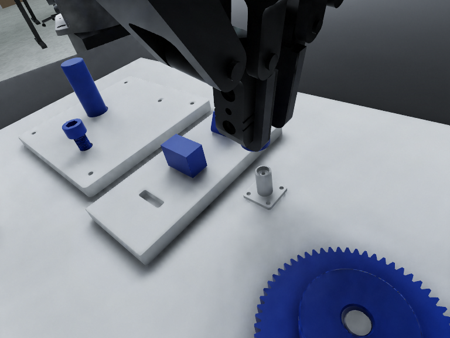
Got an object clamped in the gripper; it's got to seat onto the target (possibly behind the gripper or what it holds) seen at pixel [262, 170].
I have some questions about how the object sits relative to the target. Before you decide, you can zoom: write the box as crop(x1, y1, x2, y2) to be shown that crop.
crop(200, 110, 300, 210)
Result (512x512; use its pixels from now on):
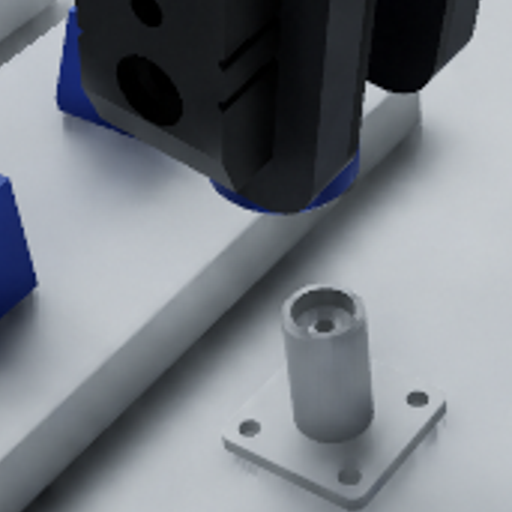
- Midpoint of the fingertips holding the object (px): [292, 28]
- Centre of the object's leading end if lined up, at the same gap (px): [311, 204]
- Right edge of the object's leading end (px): [359, 158]
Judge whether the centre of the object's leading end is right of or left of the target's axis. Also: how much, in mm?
Left, 2 mm
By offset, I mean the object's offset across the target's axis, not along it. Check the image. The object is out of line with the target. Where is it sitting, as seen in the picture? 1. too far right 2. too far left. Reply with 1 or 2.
2
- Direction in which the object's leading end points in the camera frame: [0.11, 0.68, 0.72]
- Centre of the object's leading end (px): [282, 165]
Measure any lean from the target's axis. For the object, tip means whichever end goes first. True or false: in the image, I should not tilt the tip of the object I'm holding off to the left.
True
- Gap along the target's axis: 13 mm
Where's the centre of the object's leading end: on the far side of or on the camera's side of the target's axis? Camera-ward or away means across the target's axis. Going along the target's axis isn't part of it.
Far side
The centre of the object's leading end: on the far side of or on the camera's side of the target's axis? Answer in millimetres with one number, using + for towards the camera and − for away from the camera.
-6
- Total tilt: 5°
